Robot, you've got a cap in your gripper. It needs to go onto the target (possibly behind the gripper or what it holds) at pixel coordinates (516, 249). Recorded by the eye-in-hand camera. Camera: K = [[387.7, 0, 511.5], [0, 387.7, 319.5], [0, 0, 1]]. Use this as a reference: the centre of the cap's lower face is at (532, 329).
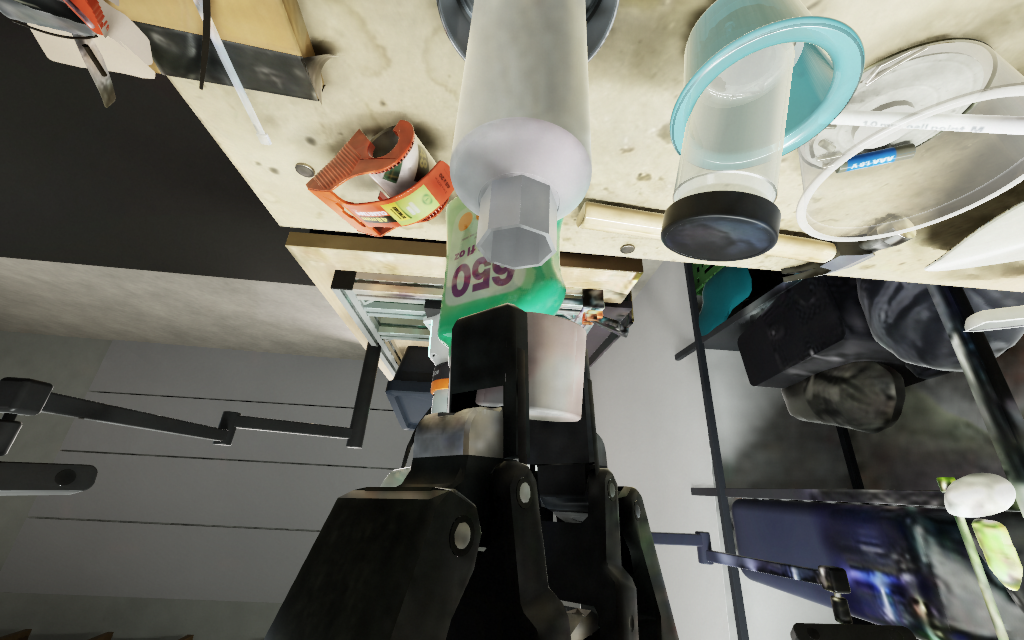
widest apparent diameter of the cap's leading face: 107 px
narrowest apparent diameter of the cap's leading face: 31 px
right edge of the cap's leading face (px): (585, 335)
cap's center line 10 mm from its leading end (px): (529, 361)
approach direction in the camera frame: [0.05, -0.92, 0.39]
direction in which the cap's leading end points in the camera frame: [0.12, -0.94, 0.31]
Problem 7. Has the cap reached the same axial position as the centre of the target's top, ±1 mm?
no
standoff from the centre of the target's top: 29 mm
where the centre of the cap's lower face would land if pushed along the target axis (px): (535, 249)
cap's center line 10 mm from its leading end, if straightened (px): (531, 360)
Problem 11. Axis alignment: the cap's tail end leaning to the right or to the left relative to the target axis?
left
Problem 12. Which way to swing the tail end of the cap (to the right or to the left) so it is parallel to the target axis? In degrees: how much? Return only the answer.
4° right
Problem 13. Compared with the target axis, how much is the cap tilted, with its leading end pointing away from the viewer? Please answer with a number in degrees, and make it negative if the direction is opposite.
-5
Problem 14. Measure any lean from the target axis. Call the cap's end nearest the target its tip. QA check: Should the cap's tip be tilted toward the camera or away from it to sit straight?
The tip should be tilted 5° away from the camera.
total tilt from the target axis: 7°
